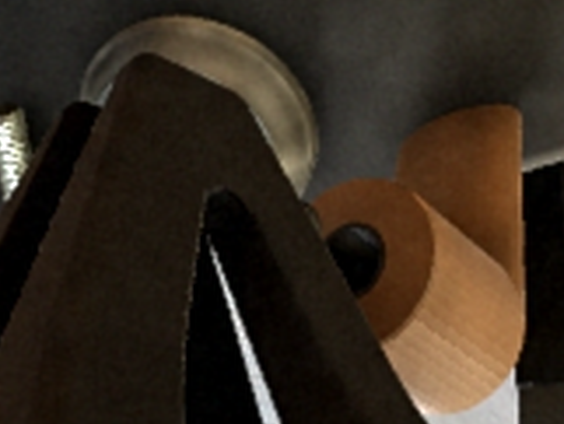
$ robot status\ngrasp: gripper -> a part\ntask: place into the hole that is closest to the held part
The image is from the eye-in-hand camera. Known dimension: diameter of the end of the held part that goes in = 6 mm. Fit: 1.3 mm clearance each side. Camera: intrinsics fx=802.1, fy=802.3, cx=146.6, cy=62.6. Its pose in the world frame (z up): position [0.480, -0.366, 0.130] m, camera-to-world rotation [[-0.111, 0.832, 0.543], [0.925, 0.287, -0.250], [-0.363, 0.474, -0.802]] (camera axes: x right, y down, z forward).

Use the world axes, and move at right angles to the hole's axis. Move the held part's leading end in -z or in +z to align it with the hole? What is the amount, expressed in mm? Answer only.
0 mm
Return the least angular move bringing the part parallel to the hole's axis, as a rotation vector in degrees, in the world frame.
[-4, 0, -6]
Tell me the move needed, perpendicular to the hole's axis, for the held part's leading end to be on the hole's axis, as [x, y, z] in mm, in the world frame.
[0.0, -0.3, -0.5]
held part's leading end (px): x=306, y=233
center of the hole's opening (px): x=348, y=261
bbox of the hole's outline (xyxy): [318, 228, 379, 295]
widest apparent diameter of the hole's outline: 71 px
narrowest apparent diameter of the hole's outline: 57 px
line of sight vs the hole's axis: 41°
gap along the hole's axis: 9 mm
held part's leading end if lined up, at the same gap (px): x=304, y=230
